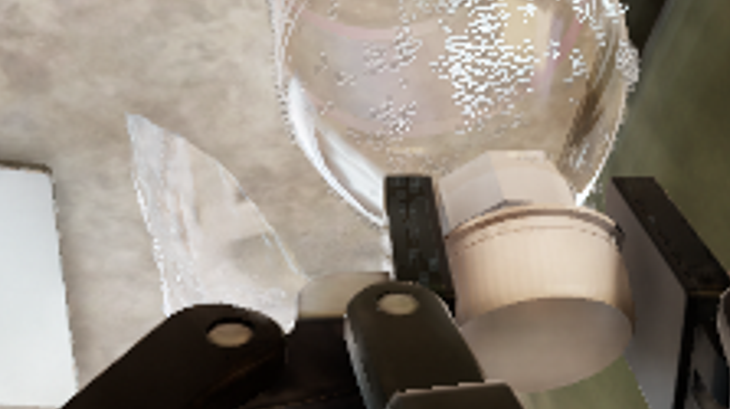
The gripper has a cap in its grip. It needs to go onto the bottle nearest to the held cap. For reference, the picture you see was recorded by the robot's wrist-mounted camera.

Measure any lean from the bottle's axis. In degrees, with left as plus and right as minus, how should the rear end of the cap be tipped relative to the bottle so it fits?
-5.5°

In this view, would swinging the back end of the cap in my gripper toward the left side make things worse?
Yes

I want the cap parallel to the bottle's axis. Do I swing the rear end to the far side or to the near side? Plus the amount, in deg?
6.0° to the near side

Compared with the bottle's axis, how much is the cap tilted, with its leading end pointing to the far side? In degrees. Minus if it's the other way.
-6.0

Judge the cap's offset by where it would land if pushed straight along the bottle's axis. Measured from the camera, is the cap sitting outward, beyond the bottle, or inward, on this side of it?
Inward

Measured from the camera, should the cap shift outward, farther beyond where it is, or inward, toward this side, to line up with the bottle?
Outward

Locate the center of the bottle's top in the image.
[511, 252]

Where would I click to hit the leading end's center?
[522, 263]

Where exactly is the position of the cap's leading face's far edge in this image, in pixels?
[539, 313]

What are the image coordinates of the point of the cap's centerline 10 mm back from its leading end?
[535, 323]

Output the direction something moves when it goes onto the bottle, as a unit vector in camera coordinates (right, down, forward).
[-0.15, -0.65, 0.75]

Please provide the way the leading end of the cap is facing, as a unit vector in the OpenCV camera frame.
[-0.09, -0.74, 0.66]

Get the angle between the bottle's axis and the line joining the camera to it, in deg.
51.1

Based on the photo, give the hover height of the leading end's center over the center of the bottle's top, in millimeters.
11.2

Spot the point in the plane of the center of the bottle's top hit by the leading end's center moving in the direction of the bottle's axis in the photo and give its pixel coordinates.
[503, 208]
